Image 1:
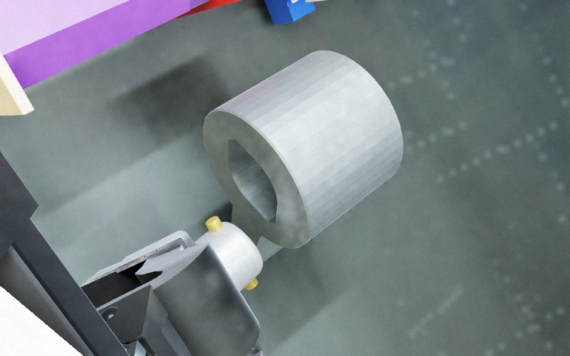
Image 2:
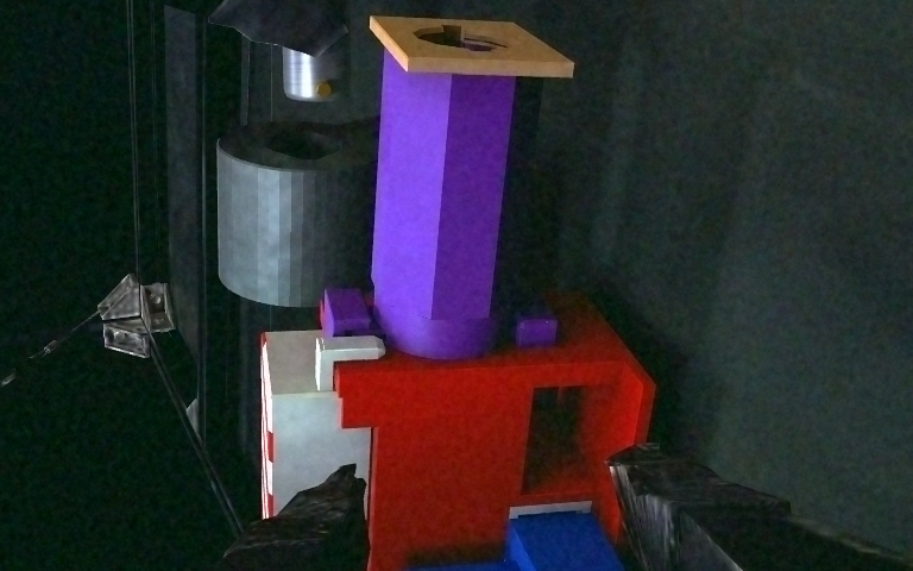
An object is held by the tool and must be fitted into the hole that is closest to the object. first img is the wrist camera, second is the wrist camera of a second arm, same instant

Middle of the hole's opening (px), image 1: (252, 182)
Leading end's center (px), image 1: (241, 245)
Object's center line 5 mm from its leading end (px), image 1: (229, 255)
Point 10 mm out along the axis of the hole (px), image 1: (225, 200)
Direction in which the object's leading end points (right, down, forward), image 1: [0.68, -0.57, 0.46]
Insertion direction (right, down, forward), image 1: [0.73, -0.51, 0.45]
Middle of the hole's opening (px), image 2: (302, 143)
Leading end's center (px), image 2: (318, 96)
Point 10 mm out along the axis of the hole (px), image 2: (303, 108)
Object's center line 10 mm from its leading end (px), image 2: (317, 61)
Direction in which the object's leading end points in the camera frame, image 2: [-0.03, 0.93, 0.36]
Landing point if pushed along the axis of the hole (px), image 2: (317, 126)
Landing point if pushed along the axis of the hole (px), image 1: (264, 228)

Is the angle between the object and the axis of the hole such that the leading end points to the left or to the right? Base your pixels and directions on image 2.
Right

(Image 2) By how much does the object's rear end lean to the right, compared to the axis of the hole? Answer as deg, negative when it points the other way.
-3

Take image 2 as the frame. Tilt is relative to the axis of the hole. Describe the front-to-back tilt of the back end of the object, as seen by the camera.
Leaning away from the camera

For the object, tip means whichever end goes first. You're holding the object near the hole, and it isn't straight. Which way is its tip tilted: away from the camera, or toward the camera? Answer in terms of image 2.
toward

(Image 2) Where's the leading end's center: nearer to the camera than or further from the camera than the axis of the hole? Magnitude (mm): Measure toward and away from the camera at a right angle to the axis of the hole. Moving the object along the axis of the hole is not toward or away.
17.9 mm further

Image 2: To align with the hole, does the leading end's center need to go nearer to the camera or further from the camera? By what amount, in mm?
17.9 mm nearer

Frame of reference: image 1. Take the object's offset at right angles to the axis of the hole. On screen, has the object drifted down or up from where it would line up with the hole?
Down

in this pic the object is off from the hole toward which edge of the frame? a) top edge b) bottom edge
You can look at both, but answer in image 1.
b
